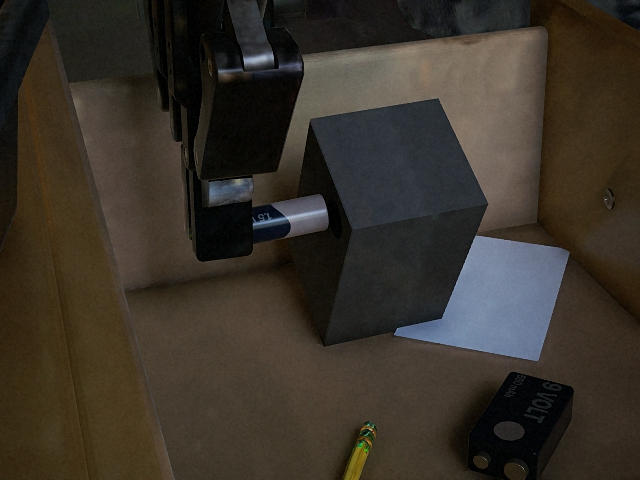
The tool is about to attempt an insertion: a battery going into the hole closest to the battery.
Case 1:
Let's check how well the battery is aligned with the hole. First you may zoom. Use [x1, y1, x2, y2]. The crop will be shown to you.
[220, 140, 340, 260]
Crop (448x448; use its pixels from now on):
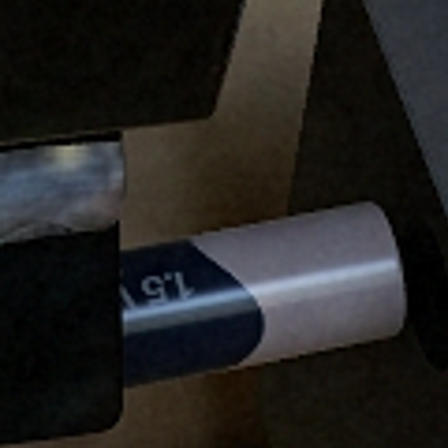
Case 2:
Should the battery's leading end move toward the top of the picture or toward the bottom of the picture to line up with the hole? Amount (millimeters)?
3.4 mm down
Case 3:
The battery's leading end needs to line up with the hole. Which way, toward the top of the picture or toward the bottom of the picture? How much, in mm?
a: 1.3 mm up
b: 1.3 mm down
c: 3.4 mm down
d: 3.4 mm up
c
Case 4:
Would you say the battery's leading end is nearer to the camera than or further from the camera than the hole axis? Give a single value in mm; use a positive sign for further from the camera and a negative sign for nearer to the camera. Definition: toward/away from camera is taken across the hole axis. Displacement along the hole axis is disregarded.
+1.2
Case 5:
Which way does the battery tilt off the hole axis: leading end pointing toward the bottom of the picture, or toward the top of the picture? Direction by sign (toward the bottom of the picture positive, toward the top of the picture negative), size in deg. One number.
-1
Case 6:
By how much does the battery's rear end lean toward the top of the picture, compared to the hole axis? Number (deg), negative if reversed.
-1
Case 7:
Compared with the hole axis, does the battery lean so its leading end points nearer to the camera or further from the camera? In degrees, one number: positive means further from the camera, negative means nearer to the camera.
-1
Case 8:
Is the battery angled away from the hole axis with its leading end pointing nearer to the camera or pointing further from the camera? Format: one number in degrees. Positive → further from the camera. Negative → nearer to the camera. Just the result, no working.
-1
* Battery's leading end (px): (396, 265)
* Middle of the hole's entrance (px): (427, 293)
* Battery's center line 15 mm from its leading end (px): (257, 293)
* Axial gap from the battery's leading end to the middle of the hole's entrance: 2.5 mm
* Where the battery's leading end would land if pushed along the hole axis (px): (418, 261)
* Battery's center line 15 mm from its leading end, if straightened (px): (257, 291)
